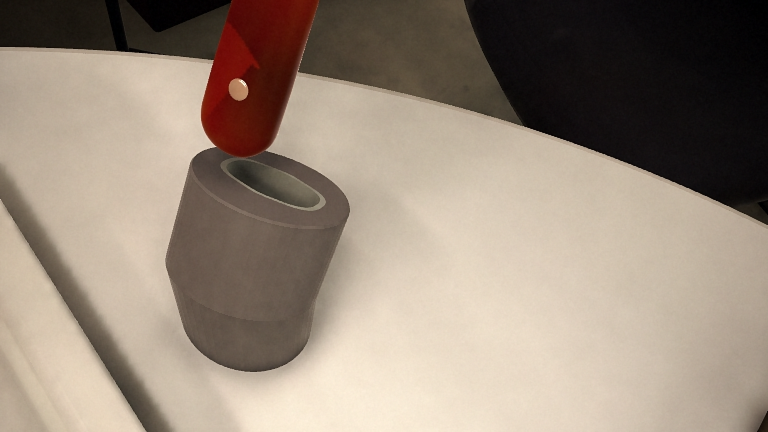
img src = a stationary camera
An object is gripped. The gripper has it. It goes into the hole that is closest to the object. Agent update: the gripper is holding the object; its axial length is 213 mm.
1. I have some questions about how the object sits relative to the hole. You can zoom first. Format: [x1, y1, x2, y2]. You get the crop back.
[10, 0, 380, 370]
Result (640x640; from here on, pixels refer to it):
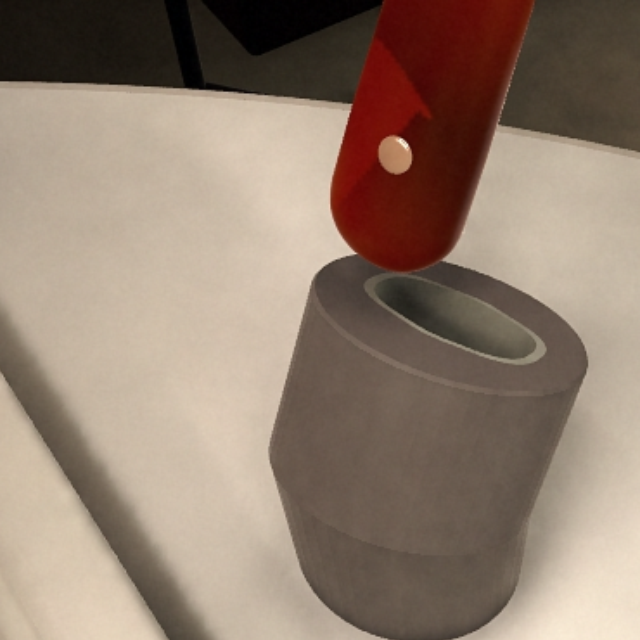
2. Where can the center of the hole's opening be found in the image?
[456, 316]
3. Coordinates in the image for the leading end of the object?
[380, 264]
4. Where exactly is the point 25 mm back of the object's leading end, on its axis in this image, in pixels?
[435, 82]
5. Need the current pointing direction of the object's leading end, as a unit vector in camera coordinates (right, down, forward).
[-0.36, 0.84, 0.39]
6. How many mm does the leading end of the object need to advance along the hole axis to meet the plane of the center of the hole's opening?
4.3 mm
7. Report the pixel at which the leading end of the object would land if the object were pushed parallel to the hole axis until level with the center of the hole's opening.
[371, 293]
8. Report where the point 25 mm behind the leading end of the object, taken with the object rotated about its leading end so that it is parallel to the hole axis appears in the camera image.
[433, 80]
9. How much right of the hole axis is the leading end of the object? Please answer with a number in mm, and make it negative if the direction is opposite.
-11.4
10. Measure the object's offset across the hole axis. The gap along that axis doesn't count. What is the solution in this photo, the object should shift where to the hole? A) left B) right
B
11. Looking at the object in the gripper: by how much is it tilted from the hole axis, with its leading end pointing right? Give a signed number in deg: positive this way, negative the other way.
-1
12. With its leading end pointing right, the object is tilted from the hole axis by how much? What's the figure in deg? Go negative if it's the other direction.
-1
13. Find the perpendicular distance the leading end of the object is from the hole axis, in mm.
11.4 mm
